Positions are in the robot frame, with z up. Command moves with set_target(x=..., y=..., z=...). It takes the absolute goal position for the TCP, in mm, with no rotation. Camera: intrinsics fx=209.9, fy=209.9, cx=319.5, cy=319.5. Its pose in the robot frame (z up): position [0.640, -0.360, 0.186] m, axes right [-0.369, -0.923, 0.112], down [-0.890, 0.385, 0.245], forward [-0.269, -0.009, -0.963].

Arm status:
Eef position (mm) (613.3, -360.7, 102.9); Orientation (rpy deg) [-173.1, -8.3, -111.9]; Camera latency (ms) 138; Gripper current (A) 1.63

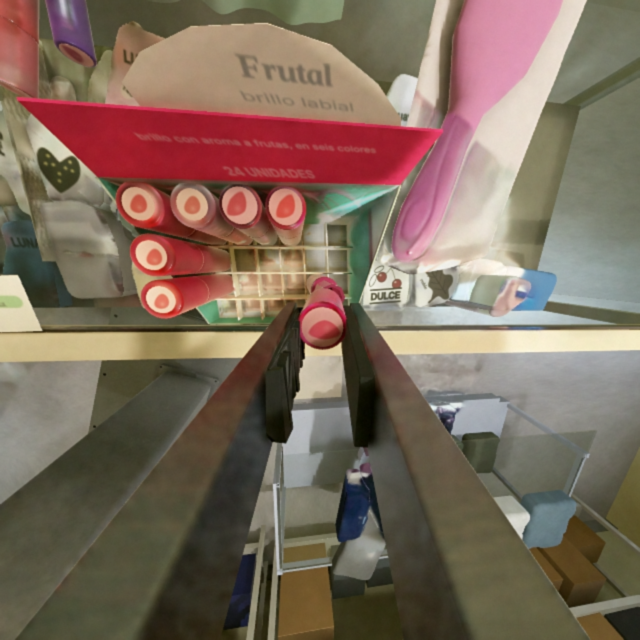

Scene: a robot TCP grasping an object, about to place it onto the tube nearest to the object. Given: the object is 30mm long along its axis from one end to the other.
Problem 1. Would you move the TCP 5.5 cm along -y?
set_target(x=613.3, y=-415.7, z=102.9)
